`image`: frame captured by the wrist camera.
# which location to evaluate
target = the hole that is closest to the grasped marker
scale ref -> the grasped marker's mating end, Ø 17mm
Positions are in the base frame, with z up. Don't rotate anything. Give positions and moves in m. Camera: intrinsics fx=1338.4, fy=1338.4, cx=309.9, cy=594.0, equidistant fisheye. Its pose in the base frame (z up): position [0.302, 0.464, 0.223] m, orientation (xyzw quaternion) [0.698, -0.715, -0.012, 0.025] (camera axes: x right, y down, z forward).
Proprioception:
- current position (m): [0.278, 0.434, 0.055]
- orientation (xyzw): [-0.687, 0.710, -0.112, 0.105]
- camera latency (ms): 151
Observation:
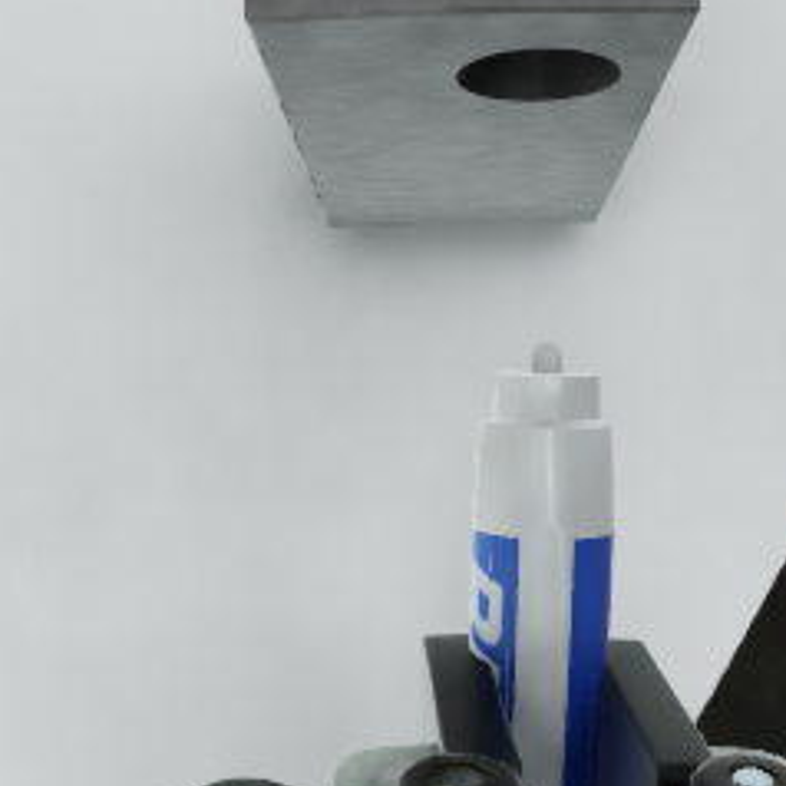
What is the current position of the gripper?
[0.278, 0.434, 0.055]
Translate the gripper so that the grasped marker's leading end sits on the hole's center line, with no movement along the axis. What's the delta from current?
[0.000, 0.002, 0.011]
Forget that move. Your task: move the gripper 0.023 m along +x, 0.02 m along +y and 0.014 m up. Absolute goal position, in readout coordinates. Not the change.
[0.301, 0.454, 0.069]
